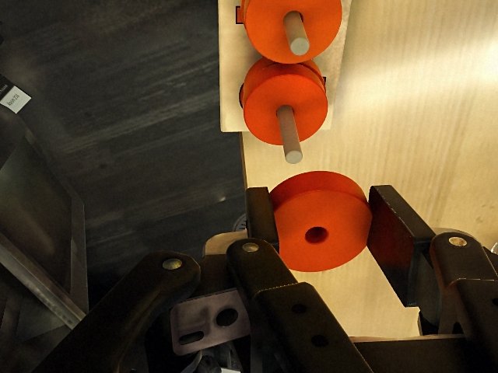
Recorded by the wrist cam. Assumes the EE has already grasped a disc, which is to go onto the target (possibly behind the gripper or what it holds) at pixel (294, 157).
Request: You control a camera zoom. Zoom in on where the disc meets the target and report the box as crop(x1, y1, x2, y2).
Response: crop(240, 150, 390, 300)
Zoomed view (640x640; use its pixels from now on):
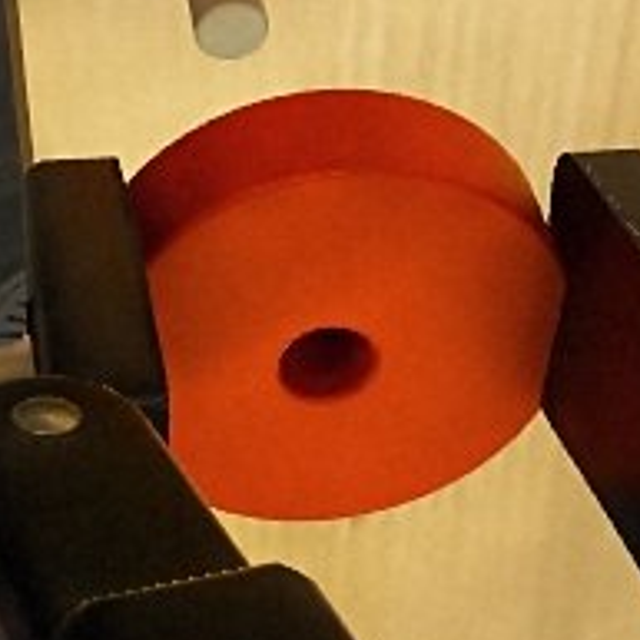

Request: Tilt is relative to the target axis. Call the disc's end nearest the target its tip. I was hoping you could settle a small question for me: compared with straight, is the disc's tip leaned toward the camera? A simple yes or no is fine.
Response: No

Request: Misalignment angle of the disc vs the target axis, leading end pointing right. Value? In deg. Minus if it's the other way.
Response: -1
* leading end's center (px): x=312, y=271
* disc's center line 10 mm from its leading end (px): x=335, y=357
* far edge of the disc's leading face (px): x=346, y=428
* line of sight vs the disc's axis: 42°
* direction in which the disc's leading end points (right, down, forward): [-0.07, -0.61, 0.79]
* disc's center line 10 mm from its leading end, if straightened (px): x=333, y=364
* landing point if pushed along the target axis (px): x=256, y=28
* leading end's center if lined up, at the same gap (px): x=284, y=277
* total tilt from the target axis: 4°
